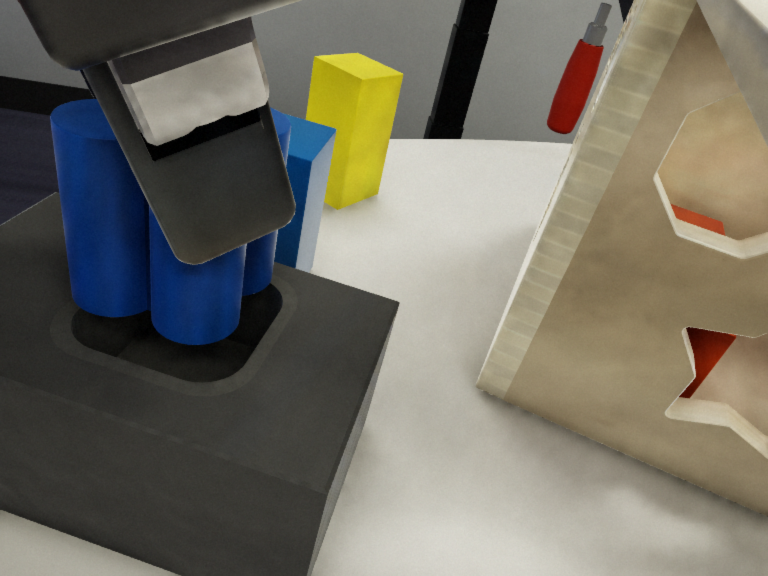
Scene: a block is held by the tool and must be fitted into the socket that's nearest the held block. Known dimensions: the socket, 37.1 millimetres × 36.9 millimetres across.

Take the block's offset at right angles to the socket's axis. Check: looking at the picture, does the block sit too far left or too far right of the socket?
Too far left
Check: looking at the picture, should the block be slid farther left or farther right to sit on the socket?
Farther right
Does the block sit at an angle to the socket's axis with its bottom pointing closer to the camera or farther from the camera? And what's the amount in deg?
0°
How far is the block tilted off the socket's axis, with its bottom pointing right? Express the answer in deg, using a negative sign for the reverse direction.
0
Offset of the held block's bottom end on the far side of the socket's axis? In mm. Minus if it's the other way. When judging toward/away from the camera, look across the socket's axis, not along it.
7.0
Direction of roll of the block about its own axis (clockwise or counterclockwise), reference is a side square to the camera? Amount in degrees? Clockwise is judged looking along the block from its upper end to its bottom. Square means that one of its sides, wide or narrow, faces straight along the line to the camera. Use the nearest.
29° clockwise
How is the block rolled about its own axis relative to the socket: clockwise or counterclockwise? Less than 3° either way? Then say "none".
none
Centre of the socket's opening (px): [185, 309]
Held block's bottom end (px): [179, 282]
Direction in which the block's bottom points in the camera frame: [-0.21, 0.79, 0.58]
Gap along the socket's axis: 2.1 mm
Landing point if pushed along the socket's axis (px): [179, 289]
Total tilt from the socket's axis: 1°
